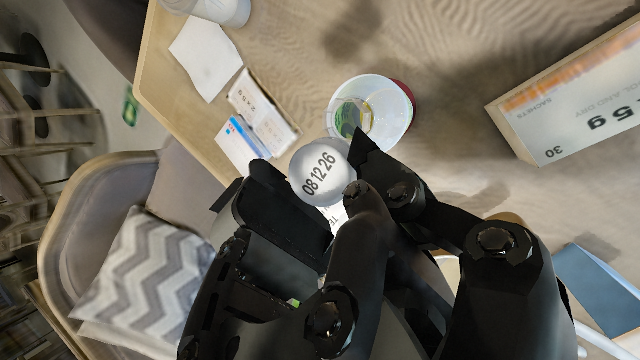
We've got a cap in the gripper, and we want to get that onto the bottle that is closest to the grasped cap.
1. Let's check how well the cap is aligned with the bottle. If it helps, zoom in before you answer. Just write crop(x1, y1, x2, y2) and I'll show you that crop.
crop(270, 70, 490, 290)
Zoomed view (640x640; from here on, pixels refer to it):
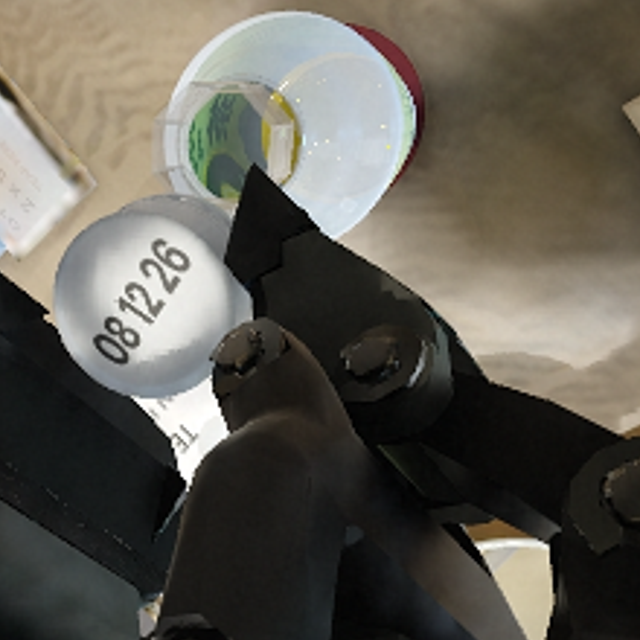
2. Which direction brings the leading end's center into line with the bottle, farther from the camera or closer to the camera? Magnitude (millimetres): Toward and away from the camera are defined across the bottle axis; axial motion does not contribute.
10.5 mm closer
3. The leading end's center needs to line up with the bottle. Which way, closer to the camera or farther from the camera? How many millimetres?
10.5 mm closer
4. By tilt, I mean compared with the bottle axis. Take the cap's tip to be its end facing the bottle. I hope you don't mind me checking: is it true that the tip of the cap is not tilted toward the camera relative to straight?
Yes
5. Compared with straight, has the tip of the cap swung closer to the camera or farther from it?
farther
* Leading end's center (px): (175, 280)
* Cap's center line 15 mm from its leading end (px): (148, 300)
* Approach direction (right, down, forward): [0.39, -0.28, 0.88]
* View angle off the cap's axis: 21°
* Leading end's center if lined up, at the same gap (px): (185, 154)
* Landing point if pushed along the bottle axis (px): (201, 263)
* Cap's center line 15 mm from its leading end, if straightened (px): (143, 301)
